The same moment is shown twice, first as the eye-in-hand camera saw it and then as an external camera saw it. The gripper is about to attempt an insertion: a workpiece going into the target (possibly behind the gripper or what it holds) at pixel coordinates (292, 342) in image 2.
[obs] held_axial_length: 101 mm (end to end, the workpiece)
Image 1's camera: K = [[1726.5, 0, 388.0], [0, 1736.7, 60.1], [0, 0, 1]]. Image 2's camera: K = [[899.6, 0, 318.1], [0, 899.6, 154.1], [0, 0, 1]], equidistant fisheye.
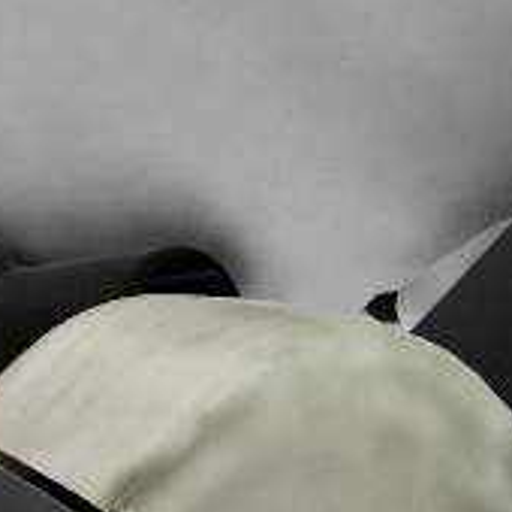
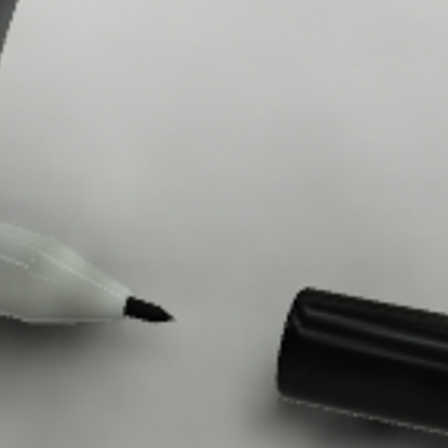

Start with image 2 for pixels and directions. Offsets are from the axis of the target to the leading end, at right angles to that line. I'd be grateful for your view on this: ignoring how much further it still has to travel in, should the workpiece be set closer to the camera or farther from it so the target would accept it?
closer
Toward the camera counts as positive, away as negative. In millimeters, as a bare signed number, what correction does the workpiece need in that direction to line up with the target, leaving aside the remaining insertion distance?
3.4
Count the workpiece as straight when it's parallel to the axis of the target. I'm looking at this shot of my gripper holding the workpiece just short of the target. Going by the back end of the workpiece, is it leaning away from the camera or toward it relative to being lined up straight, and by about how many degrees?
Toward the camera, 7°
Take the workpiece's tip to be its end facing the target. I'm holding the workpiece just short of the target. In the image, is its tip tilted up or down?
Down
